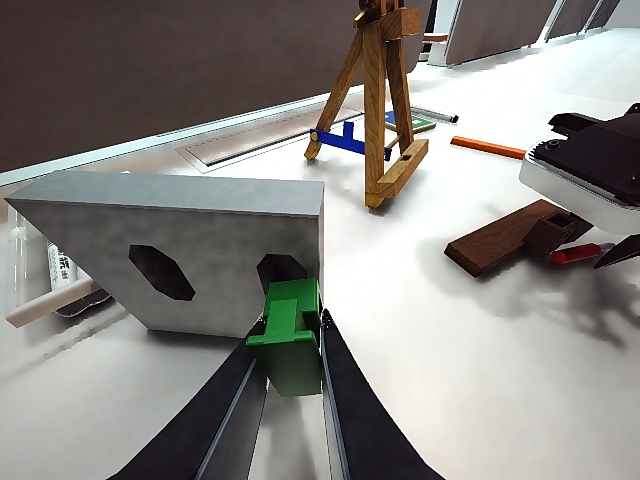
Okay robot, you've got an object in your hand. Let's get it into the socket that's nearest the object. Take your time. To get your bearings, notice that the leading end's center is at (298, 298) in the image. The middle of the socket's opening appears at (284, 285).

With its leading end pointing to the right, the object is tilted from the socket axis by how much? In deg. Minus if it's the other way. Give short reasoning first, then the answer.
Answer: Leading end at (298, 298)
30 mm back along its center line: (294, 362)
If it were straight, that would be at (286, 365)
The difference has a component of 6.9 px to the right
At about 2.61 px/mm, that's 6.9 / 2.61 = 2.6 mm
Its rear end leans asin(2.6 / 30) = 5° that way, so its leading end points to the left
Answer: -5
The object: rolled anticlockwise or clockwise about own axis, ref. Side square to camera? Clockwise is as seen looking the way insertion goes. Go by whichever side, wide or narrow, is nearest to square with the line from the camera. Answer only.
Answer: Anticlockwise
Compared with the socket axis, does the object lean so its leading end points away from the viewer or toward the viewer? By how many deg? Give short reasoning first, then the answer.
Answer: If it were straight, the object would be seen about 59° from end-on
It's seen about 52° from end-on
Its rear end leans 59 - 52 = 7° toward the viewer, so its leading end points away from the viewer
Answer: 7° away
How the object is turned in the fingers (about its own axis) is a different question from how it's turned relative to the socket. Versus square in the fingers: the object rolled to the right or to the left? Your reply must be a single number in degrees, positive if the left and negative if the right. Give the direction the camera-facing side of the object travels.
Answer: +8
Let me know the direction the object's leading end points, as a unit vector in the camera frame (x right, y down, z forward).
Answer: [-0.02, -0.62, 0.79]
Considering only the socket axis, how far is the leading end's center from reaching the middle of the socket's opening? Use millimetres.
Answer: 6.3 mm
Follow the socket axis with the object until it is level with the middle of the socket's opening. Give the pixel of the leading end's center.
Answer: (300, 287)
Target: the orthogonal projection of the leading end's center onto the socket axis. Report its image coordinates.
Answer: (281, 296)
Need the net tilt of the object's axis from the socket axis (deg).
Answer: 9
